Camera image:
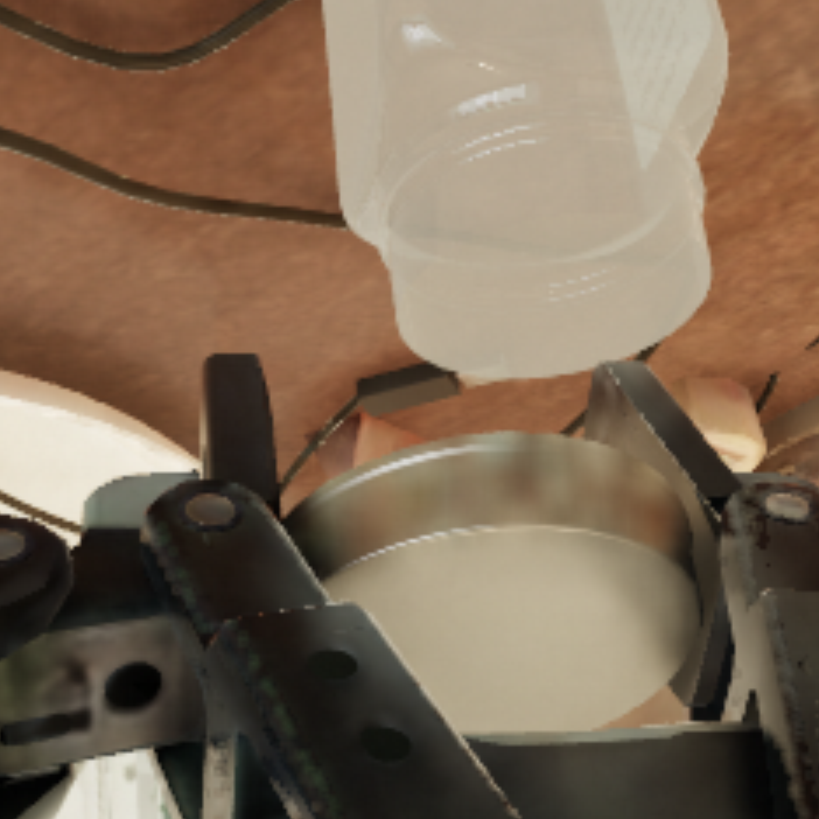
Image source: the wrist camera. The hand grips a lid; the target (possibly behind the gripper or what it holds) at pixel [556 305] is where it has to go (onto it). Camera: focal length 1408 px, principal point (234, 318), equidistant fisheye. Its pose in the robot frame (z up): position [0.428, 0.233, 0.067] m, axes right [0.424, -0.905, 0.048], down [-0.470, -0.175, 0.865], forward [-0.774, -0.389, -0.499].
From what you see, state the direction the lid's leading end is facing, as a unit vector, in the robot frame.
[-0.22, -0.15, -0.96]
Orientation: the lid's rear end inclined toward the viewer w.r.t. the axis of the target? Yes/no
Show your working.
If it were straight, the lid would be seen about 71° from end-on
It's seen about 56° from end-on
Its rear end leans 71 - 56 = 15° toward the viewer, so its leading end points away from the viewer
Answer: Yes
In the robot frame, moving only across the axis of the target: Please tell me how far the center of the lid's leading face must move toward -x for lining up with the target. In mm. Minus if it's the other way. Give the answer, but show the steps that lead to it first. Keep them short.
Move to the right ≈ 13.0 mm, along [0.63, -0.78, 0.00]
Move away from the viewer ≈ 2.6 mm, along [-0.78, -0.63, 0.00]
x: 13.0 × 0.63 + 2.6 × -0.78 = 6.2 mm
Answer: -6.2
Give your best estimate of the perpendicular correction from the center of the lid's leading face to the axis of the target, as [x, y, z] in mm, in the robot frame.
[6.2, -11.7, 0.0]
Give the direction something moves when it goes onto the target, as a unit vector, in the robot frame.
[0.00, 0.00, -1.00]
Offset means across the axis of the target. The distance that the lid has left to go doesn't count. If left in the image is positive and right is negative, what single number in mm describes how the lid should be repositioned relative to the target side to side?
-13.0 mm
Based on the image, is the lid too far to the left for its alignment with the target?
Yes
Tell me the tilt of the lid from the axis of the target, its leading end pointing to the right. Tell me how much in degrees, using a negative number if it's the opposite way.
-2
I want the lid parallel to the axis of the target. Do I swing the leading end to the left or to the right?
Right
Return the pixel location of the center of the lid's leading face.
(474, 571)
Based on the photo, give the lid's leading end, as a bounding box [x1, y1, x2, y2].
[254, 427, 689, 683]
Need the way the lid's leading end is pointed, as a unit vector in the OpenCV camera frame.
[-0.01, -0.70, 0.71]
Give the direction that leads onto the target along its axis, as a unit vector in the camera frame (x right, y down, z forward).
[-0.05, -0.87, 0.50]
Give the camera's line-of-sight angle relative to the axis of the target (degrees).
61
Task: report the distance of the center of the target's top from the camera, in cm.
16.0 cm
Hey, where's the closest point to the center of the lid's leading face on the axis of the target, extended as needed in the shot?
(599, 560)
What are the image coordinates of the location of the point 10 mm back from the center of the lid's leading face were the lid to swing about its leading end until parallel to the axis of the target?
(485, 665)
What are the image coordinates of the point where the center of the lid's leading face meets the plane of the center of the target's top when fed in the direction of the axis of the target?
(440, 312)
